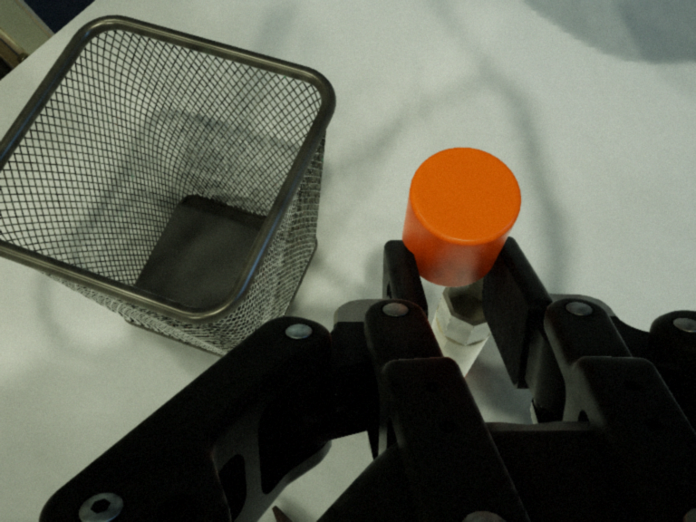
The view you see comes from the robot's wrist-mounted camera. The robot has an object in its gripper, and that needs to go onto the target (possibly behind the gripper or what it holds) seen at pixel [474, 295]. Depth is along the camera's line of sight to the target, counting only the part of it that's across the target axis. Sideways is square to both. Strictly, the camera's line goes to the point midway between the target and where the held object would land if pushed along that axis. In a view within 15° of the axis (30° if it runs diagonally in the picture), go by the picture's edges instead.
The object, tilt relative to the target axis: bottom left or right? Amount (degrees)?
left, 2°

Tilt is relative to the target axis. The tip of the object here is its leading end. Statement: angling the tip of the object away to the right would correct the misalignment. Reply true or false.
true
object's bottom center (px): (449, 243)
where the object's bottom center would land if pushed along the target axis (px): (437, 292)
